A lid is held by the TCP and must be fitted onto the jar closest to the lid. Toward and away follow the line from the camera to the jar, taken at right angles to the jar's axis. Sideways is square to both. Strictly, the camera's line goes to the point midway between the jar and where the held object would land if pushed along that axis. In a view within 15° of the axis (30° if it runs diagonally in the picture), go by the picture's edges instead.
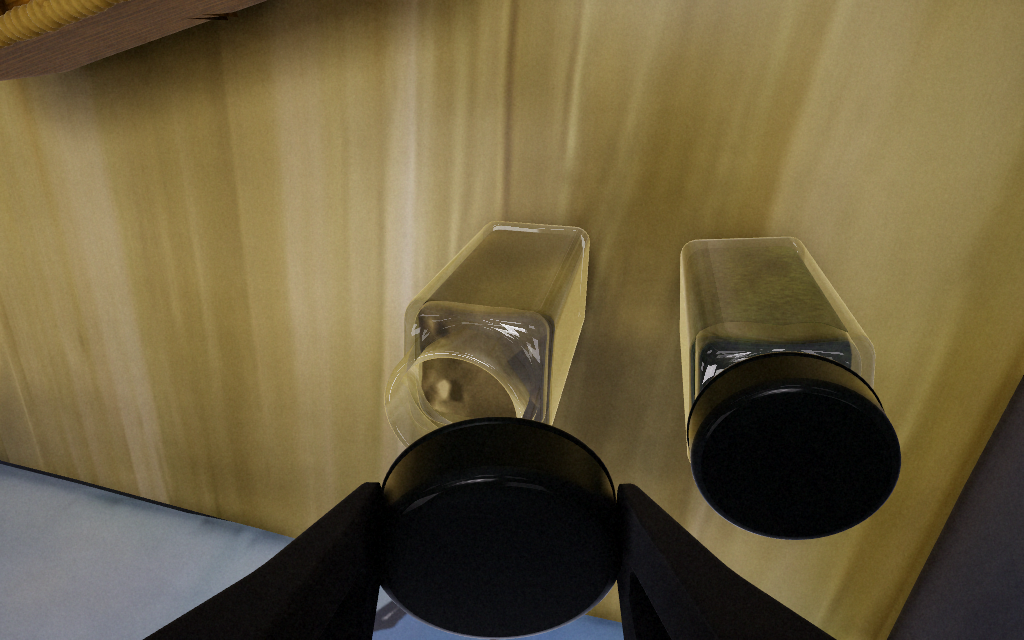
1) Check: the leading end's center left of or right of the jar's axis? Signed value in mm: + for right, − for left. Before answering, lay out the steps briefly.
Leading end at [498, 506], jar at [453, 416]
Gap along the axis ≈ 34.1 mm
Pushed straight on, it lands at [534, 408]
Its miss has a component of 69.3 px right
Scale that way ≈ 4.14 px/mm
Offset = 69.3 / 4.14 = 16.7 mm
Answer: 16.7
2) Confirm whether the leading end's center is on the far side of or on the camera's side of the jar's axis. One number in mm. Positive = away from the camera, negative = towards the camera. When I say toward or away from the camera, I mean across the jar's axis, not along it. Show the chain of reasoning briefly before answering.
Leading end at [498, 506], jar at [453, 416]
Gap along the axis ≈ 34.1 mm
Pushed straight on, it lands at [534, 408]
Its miss has a component of 42.1 px towards the camera
Scale that way ≈ 3.37 px/mm
Offset = 42.1 / 3.37 = 12.5 mm
Answer: -12.5
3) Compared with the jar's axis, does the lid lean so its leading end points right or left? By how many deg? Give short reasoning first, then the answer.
Leading end at [498, 506]
10 mm back along its center line: [498, 551]
If it were straight, that would be at [483, 545]
The difference has a component of 15.4 px right
At about 5.84 px/mm, that's 15.4 / 5.84 = 2.6 mm
Its rear end leans asin(2.6 / 10) = 15° that way, so its leading end points left
Answer: 15 degrees left
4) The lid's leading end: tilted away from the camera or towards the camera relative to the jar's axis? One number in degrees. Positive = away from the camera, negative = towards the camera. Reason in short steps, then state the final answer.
Leading end at [498, 506]
10 mm back along its center line: [498, 551]
If it were straight, that would be at [483, 545]
The difference has a component of 0.1 px away from the camera
At about 4.19 px/mm, that's 0.1 / 4.19 = 0.0 mm
Its rear end leans asin(0.0 / 10) = 0° that way
Answer: 0
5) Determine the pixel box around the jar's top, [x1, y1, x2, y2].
[382, 348, 528, 477]
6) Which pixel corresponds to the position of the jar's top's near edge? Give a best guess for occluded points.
[479, 356]
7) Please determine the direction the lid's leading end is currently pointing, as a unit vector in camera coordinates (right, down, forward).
[-0.02, -0.51, 0.86]
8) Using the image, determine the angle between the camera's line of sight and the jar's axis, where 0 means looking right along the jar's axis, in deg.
38
